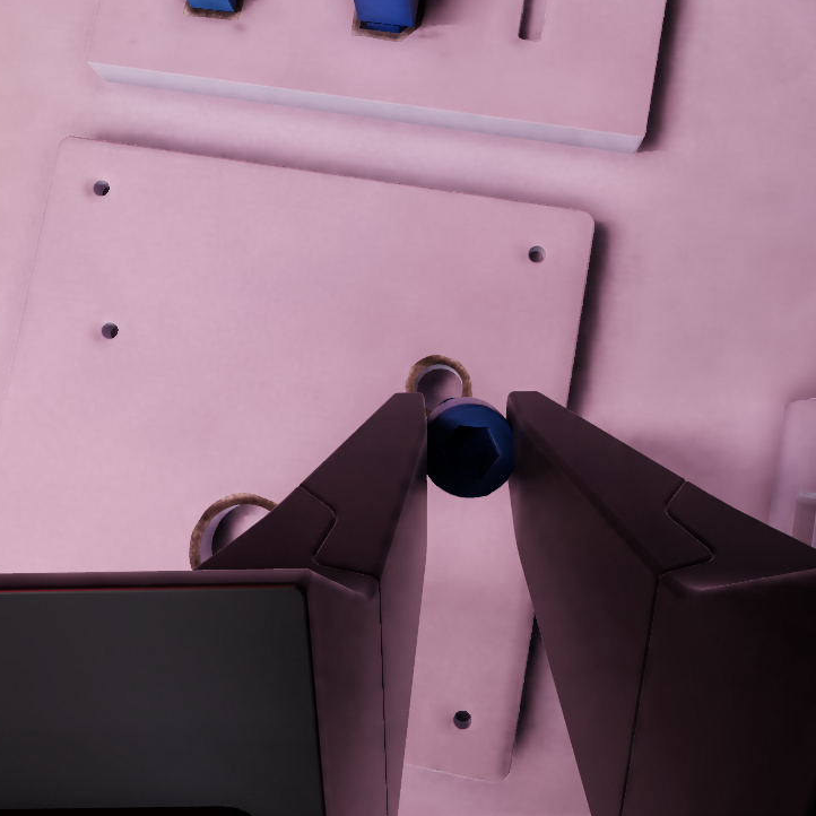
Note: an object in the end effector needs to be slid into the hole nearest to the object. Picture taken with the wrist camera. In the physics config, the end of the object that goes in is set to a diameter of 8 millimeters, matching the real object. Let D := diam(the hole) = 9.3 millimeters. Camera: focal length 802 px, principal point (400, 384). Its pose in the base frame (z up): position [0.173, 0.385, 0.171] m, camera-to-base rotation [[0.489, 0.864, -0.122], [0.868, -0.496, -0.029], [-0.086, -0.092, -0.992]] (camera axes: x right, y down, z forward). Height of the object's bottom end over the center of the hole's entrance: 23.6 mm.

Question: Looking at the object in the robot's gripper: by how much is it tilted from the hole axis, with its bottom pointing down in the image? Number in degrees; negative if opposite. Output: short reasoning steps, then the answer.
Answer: Bottom at (455, 421)
20 mm back along its center line: (465, 441)
If it were straight, that would be at (453, 414)
The difference has a component of 26.7 px down in the image
At about 7.19 px/mm, that's 26.7 / 7.19 = 3.7 mm
Its top leans asin(3.7 / 20) = 11° that way, so its bottom points up in the image
Final answer: -11
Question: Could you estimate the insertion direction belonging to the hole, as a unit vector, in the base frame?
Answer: [0.00, 0.00, -1.00]
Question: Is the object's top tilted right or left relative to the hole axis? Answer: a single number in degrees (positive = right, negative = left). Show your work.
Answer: Bottom at (455, 421)
20 mm back along its center line: (465, 441)
If it were straight, that would be at (453, 414)
The difference has a component of 11.4 px right
At about 7.2 px/mm, that's 11.4 / 7.2 = 1.6 mm
Its top leans asin(1.6 / 20) = 5° that way, so its bottom points left
Final answer: 5
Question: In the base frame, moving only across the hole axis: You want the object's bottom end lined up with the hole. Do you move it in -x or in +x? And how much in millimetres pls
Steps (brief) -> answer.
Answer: Move right ≈ -3.7 mm, along [0.49, 0.87, 0.00]
Move down in the image ≈ -7.7 mm, along [0.87, -0.49, 0.00]
x: -3.7 × 0.49 + -7.7 × 0.87 = -8.5 mm
Final answer: 8.5 mm -x
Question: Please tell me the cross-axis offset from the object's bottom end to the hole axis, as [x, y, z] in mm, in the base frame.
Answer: [-8.5, 0.6, 0.0]
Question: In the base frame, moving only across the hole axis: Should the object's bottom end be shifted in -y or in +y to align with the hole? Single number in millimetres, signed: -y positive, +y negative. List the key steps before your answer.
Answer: Move right ≈ -3.7 mm, along [0.49, 0.87, 0.00]
Move down in the image ≈ -7.7 mm, along [0.87, -0.49, 0.00]
y: -3.7 × 0.87 + -7.7 × -0.49 = 0.6 mm
Final answer: -0.6
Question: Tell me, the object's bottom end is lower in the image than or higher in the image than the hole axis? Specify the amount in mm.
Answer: 7.7 mm lower
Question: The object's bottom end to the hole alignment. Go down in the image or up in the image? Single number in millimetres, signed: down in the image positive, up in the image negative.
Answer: -7.7
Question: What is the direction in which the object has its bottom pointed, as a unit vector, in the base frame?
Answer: [-0.20, 0.02, -0.98]
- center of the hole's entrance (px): (438, 387)
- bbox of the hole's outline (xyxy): [414, 363, 462, 411]
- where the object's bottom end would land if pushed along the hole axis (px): (457, 427)
